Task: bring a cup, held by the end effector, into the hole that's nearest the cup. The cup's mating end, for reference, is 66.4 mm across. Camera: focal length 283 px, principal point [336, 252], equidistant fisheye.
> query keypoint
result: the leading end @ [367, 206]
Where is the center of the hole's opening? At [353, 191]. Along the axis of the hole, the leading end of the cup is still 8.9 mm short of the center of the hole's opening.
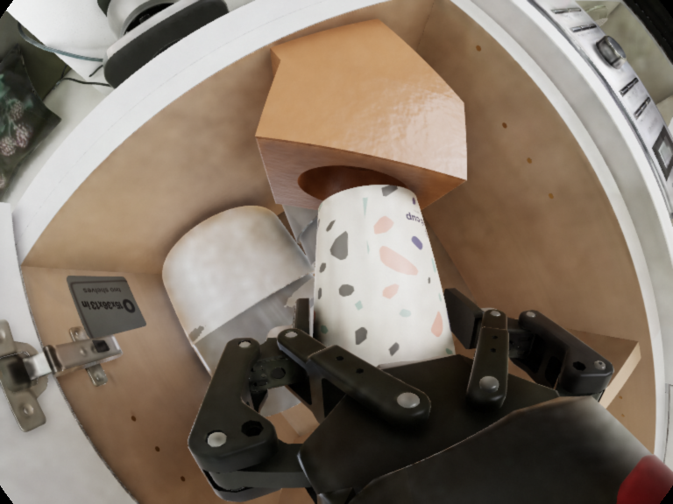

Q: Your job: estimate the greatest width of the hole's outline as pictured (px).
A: 115 px
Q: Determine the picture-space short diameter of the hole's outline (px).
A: 41 px
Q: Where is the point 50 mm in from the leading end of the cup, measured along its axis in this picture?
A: [376, 289]
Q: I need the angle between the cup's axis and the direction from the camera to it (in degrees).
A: 68.3°
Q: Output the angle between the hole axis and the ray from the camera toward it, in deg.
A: 69.5°
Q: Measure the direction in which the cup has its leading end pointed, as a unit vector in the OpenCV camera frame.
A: [-0.08, -0.97, 0.23]
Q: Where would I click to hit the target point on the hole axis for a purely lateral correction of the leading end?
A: [351, 204]
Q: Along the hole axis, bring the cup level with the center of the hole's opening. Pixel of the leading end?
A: [369, 192]
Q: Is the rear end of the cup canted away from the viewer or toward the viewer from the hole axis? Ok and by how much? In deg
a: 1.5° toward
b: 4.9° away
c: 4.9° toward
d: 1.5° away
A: c
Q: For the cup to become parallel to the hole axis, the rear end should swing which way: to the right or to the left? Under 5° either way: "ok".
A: left
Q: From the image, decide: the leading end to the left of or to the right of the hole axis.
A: right
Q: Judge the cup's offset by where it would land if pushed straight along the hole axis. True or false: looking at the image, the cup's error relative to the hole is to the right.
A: True
